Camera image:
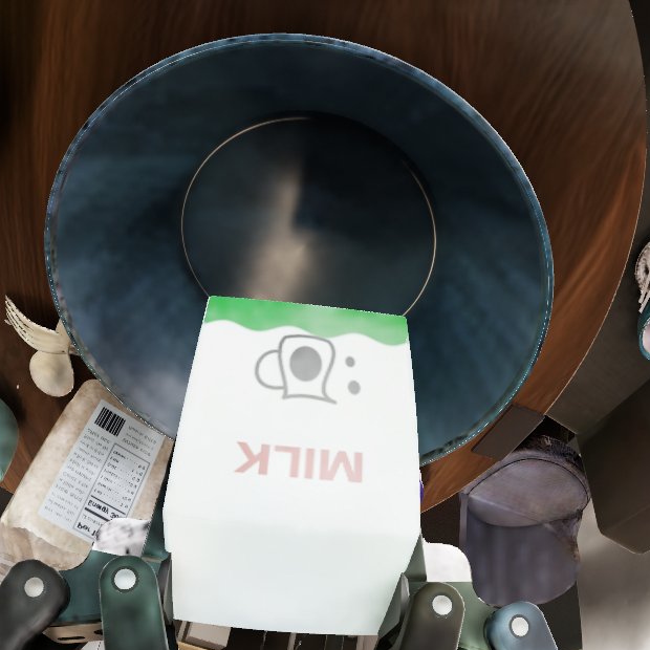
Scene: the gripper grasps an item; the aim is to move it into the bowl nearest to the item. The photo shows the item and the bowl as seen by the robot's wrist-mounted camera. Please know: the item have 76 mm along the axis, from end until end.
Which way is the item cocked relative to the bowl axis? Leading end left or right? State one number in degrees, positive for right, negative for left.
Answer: -8
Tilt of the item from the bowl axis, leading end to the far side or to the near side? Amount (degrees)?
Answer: 15° to the near side
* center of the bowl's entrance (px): [278, 327]
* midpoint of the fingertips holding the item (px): [291, 454]
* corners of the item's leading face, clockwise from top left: [208, 293], [407, 314], [363, 403], [223, 389]
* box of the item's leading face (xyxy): [208, 293, 407, 403]
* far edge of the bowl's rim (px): [244, 468]
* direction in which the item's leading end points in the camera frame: [0.10, -0.89, 0.44]
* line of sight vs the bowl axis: 38°
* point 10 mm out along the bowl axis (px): [272, 347]
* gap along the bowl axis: 12.2 mm
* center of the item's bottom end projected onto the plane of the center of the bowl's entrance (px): [306, 333]
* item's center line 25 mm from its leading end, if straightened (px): [285, 420]
